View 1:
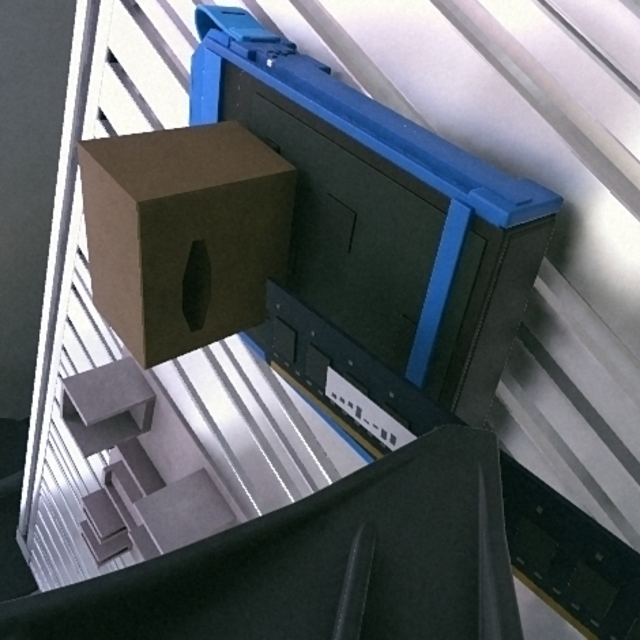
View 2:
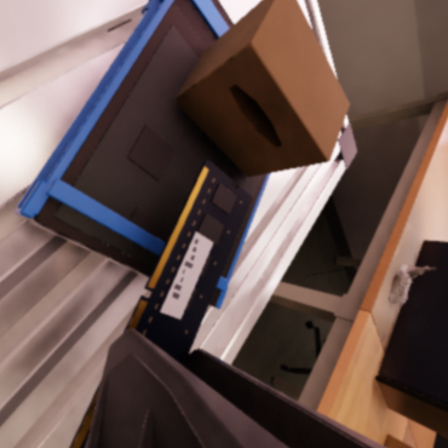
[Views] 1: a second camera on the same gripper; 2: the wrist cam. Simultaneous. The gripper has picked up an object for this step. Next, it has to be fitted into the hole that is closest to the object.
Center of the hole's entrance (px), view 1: (196,287)
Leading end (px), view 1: (267,320)
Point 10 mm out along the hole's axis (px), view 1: (214,306)
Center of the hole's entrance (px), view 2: (257,118)
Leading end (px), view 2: (230,179)
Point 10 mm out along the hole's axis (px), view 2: (249,136)
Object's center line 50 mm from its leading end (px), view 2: (182,289)
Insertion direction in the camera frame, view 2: [0.43, -0.86, 0.28]
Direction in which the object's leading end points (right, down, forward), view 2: [0.40, -0.89, 0.21]
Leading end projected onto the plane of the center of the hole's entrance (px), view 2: (253,131)
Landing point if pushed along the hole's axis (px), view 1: (216,268)
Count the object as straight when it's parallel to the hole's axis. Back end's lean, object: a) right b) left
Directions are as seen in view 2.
a
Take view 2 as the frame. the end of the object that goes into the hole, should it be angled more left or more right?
right
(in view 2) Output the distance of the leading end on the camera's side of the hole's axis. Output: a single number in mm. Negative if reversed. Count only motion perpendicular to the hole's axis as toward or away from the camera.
-7.9
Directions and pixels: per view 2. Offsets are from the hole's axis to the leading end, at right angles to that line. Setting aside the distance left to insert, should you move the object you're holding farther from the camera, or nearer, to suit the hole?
Nearer
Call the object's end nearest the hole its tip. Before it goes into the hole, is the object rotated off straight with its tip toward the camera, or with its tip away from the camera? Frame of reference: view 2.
It's rotated with its tip toward the camera.
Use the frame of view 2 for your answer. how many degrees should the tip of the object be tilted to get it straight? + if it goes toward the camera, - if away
-5°
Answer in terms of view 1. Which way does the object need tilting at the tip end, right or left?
Right
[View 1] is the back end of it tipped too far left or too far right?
right
